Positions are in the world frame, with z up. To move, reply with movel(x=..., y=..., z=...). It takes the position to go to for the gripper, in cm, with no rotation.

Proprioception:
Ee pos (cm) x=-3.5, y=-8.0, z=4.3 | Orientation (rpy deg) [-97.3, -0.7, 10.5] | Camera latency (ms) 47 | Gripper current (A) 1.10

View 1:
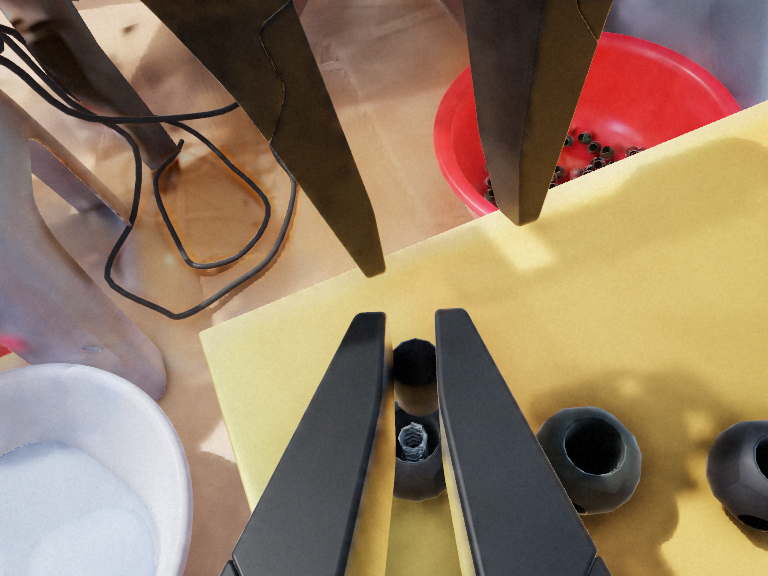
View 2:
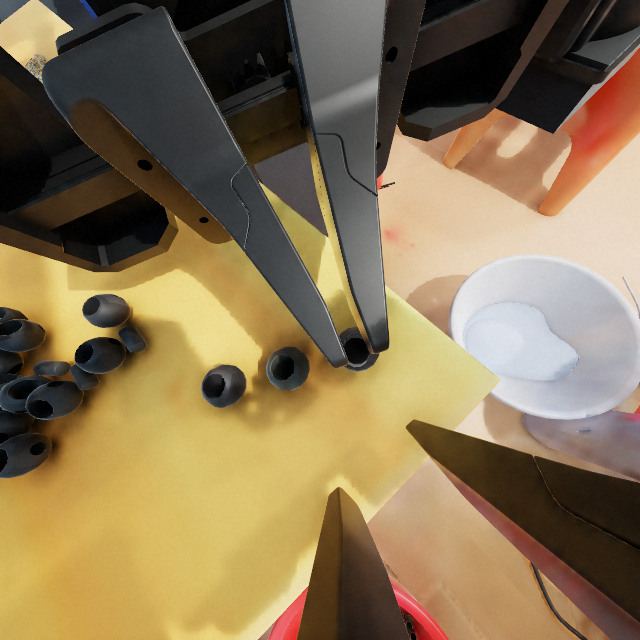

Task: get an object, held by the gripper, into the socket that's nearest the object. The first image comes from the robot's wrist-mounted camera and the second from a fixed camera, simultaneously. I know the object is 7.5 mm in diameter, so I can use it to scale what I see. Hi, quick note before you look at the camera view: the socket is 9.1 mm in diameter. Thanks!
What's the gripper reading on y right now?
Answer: -8.0 cm
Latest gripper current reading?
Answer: 1.10 A
